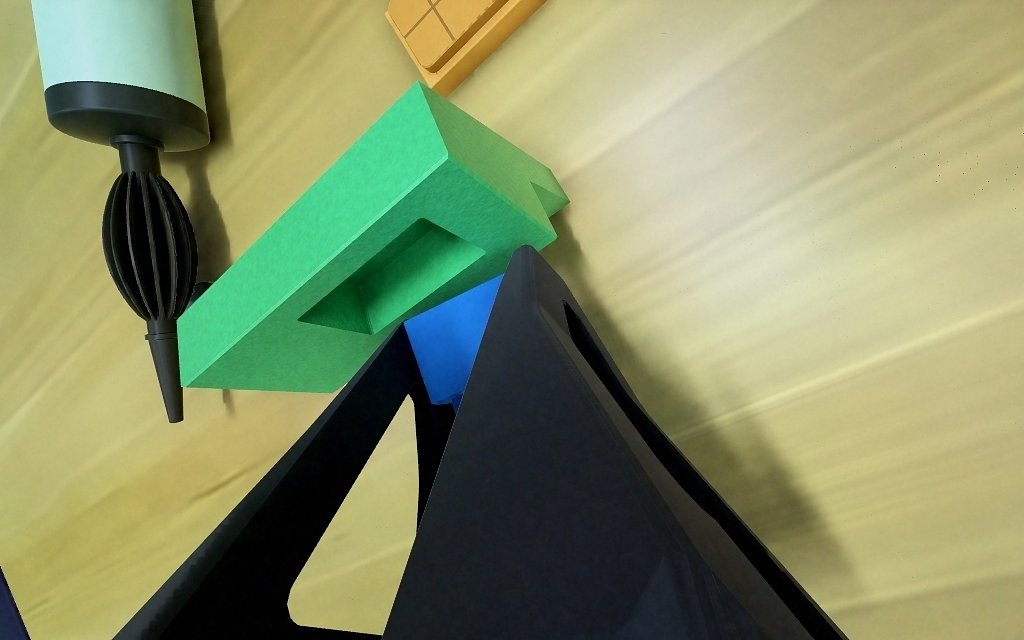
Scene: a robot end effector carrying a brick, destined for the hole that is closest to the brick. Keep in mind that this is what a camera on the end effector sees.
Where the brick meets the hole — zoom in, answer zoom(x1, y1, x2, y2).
zoom(100, 0, 690, 590)
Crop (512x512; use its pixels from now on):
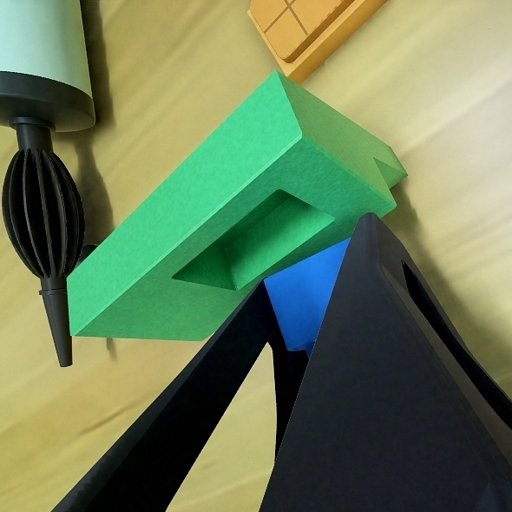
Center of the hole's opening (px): (254, 248)
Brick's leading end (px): (327, 259)
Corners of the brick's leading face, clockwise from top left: (262, 279), (375, 224), (386, 241), (287, 288)
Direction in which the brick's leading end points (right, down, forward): [-0.37, -0.89, 0.26]
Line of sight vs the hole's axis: 58°
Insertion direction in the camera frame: [-0.35, -0.85, 0.39]
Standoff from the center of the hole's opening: 4.0 mm
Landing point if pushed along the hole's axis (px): (322, 247)
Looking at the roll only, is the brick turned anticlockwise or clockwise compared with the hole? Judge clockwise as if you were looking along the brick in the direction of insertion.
Clockwise
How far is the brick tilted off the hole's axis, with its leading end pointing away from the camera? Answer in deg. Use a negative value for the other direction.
-8
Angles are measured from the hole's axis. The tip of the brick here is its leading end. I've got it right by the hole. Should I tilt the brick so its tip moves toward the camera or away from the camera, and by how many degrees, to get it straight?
Tip away from the camera, 8°
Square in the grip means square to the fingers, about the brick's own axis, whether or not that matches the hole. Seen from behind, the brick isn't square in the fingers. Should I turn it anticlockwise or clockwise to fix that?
anticlockwise
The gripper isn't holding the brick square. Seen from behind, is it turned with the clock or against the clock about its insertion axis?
It's turned with the clock.
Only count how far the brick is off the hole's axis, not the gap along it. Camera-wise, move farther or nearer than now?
Nearer
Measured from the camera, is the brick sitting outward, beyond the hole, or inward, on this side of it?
Outward
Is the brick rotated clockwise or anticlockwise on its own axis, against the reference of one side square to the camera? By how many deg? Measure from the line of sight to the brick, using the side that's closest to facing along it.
12° anticlockwise
